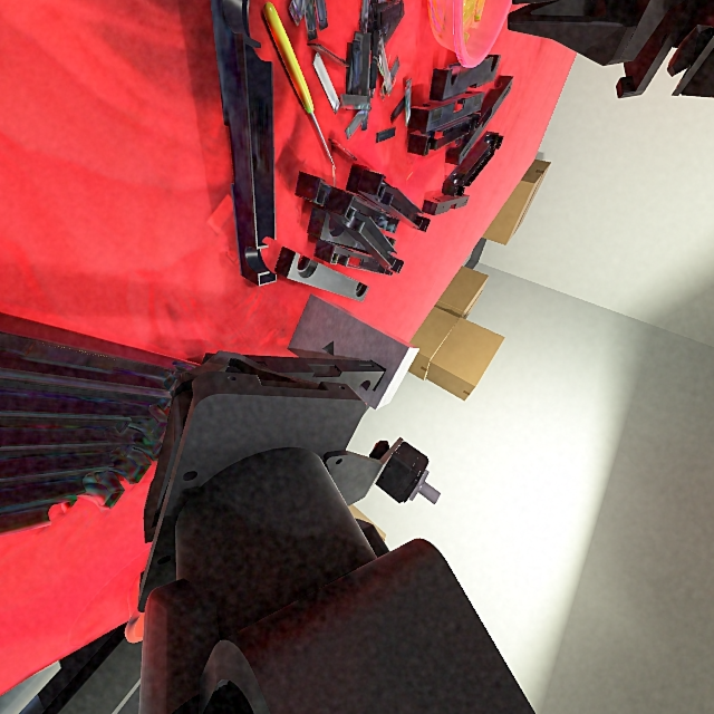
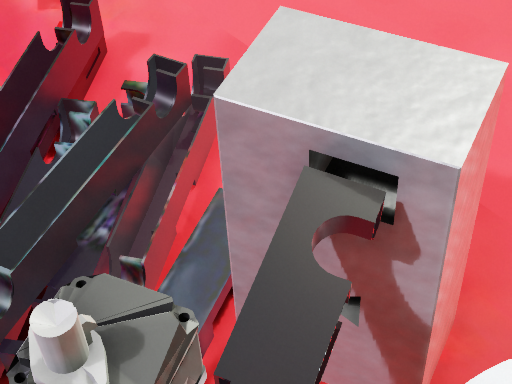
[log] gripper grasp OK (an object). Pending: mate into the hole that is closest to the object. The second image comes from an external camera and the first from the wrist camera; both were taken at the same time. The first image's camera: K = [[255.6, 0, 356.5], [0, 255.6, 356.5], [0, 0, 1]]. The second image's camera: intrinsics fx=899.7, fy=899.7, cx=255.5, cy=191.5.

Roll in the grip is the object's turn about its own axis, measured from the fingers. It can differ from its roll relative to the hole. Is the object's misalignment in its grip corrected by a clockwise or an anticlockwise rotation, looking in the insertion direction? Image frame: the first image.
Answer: Anticlockwise
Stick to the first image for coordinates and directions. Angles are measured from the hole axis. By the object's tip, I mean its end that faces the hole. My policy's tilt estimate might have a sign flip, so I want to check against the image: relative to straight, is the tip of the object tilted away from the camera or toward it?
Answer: The tip is tilted toward the camera.
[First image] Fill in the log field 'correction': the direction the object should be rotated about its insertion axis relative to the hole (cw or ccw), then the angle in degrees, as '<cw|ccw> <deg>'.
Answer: ccw 6
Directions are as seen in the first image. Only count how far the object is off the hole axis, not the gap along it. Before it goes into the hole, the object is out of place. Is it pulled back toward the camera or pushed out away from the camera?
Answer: Pulled back
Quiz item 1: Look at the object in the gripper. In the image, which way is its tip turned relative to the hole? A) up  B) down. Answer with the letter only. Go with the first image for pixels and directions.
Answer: B
